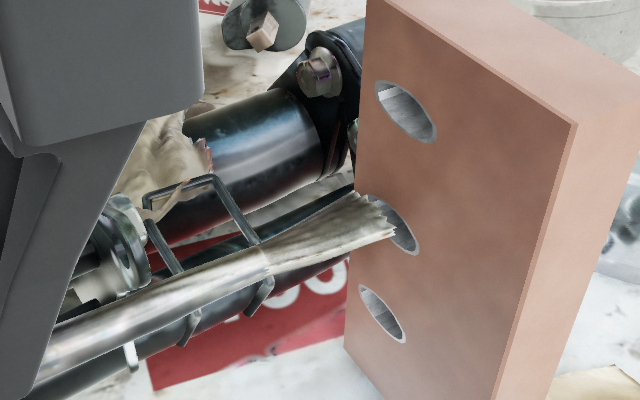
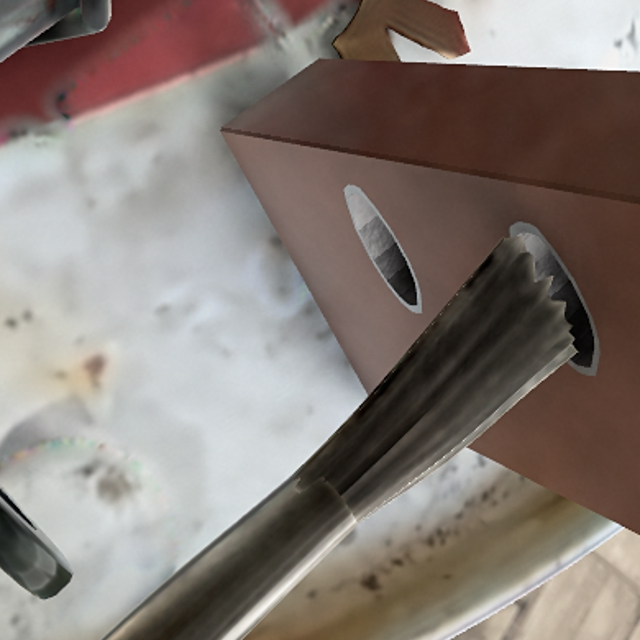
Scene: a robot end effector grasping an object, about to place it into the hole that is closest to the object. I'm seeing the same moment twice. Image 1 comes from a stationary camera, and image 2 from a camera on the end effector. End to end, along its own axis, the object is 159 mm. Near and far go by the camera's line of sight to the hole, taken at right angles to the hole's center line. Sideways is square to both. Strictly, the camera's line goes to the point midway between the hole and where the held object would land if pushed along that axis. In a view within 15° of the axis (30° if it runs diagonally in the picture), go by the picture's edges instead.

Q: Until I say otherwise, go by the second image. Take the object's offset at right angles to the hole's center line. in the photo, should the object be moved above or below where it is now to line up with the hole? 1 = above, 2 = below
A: 2
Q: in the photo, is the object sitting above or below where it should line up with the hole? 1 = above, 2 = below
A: 1
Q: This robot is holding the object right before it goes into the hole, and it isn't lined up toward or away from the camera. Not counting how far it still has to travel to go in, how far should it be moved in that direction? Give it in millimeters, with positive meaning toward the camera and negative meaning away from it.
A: -4 mm
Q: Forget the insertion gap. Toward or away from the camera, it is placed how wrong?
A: Too much toward the camera
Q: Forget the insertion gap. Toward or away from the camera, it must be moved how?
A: Away from the camera
